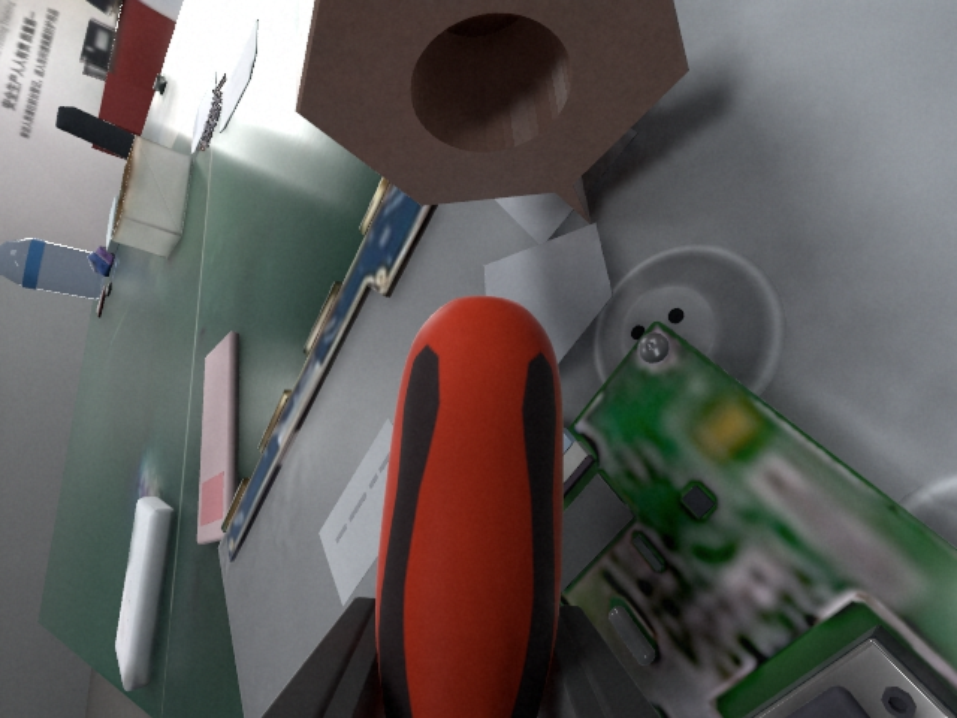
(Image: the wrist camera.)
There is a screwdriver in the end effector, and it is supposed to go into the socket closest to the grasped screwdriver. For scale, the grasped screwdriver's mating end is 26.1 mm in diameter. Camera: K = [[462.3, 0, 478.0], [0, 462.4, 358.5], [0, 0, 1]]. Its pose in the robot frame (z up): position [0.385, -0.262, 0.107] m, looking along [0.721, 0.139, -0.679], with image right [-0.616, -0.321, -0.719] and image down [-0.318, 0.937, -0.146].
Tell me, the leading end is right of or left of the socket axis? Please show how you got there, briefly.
Leading end at [486, 303], socket at [491, 93]
Gap along the axis ≈ 34.5 mm
Pushed straight in, it lands at [469, 132]
Its miss has a component of 26.0 px left
Scale that way ≈ 5.68 px/mm
Offset = 26.0 / 5.68 = 4.6 mm
Answer: Left
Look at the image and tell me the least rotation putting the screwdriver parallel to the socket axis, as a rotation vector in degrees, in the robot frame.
[-2, -1, 10]
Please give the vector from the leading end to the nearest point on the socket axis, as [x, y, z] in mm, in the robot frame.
[-7.1, -4.9, 2.9]
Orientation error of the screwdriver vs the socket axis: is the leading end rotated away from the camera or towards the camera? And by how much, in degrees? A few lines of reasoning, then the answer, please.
If it were straight, the screwdriver would be seen about 66° from end-on
It's seen about 71° from end-on
Its tail end leans 71 - 66 = 5° away from the camera, so its leading end points towards the camera
Answer: Towards, 5°
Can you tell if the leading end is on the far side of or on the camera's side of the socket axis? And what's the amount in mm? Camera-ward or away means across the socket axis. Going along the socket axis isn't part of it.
Far side, 7.8 mm
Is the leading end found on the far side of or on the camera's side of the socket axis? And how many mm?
Far side, 7.8 mm
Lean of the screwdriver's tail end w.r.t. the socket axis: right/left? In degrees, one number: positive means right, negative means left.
-9
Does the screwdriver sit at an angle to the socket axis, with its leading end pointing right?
Yes
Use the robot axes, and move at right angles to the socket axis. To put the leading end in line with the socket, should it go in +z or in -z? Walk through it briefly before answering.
Move right ≈ 4.6 mm, along [-0.62, -0.43, -0.66]
Move away from the camera ≈ -7.8 mm, along [0.54, 0.37, -0.75]
z: 4.6 × -0.66 + -7.8 × -0.75 = 2.8 mm
Answer: +z
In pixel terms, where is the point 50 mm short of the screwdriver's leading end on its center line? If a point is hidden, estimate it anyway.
[465, 642]
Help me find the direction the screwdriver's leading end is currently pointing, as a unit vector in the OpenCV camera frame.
[0.06, -0.98, 0.21]
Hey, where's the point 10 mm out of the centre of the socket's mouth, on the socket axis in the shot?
[497, 142]
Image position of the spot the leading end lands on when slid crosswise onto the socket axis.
[513, 278]
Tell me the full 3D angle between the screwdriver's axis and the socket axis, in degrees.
10°
